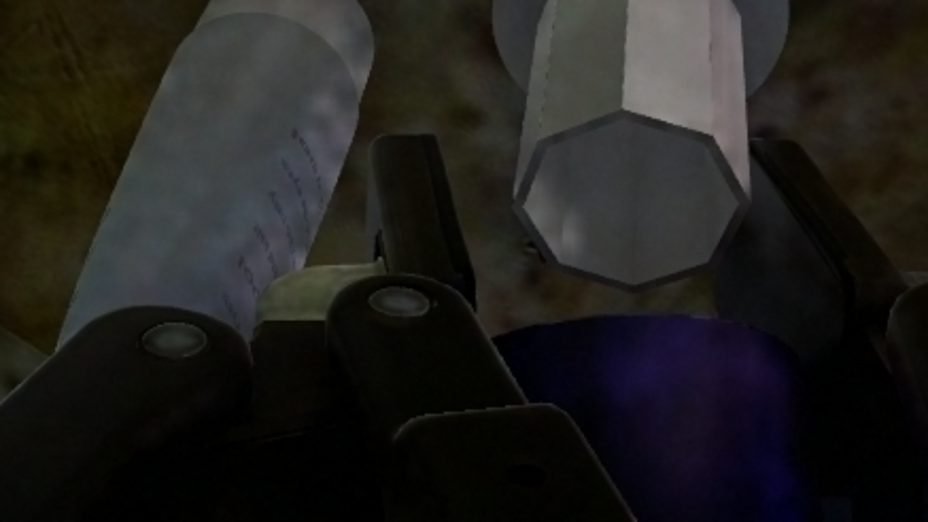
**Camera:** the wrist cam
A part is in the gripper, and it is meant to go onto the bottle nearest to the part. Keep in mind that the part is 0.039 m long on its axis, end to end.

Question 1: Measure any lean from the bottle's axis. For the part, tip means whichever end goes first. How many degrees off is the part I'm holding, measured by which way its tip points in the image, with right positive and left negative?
-8°
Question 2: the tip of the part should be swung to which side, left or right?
right
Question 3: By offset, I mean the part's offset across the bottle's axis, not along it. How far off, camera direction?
10.7 mm too far from the camera.
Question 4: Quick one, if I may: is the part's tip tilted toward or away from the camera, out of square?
Toward
